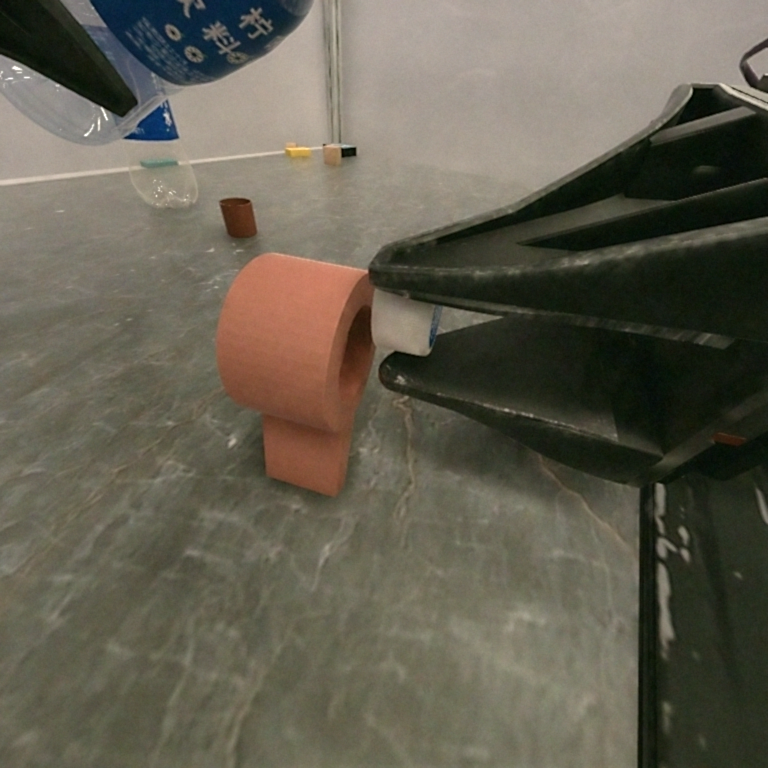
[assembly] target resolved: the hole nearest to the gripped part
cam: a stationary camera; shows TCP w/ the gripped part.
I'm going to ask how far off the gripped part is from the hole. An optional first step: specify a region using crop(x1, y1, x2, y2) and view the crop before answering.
crop(160, 10, 550, 400)
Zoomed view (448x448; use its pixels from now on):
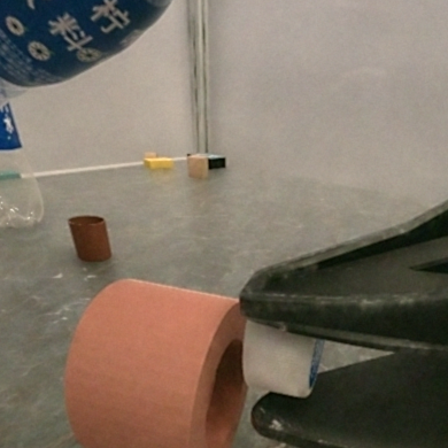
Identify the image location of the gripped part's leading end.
(262, 330)
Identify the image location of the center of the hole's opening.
(227, 396)
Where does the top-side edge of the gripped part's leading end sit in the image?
(274, 269)
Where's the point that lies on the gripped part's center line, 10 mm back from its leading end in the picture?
(299, 336)
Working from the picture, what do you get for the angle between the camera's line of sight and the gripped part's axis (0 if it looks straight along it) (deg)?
75 degrees
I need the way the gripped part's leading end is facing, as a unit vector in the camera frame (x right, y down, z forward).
[-0.95, -0.24, 0.21]
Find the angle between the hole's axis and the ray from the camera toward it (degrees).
75 degrees
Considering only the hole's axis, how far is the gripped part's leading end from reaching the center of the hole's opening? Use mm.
6 mm
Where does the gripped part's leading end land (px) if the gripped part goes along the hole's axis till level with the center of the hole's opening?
(240, 325)
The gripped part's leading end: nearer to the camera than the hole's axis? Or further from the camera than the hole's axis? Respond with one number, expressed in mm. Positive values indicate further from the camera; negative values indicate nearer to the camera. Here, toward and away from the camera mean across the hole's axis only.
-1
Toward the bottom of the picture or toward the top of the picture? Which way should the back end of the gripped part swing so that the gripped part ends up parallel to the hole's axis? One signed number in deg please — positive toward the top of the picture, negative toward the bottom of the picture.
-1
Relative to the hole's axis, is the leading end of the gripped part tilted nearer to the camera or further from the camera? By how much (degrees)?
Further, 3 degrees
